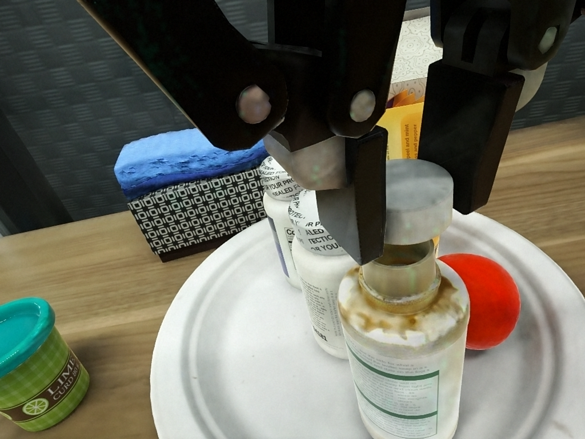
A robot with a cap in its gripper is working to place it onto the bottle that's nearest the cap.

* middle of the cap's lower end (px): x=400, y=214
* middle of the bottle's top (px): x=396, y=244
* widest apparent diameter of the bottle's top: 74 px
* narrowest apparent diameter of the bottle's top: 44 px
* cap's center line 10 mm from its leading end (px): x=399, y=185
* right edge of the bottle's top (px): x=434, y=243
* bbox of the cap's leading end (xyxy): [352, 189, 452, 245]
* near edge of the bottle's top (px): x=397, y=268
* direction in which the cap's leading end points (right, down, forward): [0.19, 0.80, 0.57]
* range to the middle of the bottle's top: 11.2 cm
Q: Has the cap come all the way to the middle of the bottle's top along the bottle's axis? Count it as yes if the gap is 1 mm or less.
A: no
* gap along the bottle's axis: 10.3 mm
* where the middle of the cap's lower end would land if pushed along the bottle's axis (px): x=401, y=242
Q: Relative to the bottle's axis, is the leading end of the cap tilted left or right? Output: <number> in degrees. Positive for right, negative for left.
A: -1
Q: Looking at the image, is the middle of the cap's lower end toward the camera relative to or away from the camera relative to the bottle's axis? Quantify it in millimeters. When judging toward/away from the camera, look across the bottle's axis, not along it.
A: away, 0.7 mm
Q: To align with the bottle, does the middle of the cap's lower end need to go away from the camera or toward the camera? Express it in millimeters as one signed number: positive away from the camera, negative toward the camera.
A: -0.7
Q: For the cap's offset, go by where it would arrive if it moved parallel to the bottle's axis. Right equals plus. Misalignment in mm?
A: 1.5 mm
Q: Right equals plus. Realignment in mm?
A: -1.5 mm
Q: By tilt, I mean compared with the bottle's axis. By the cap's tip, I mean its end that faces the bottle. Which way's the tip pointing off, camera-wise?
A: Away from the camera.
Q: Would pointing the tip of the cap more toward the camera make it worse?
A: No
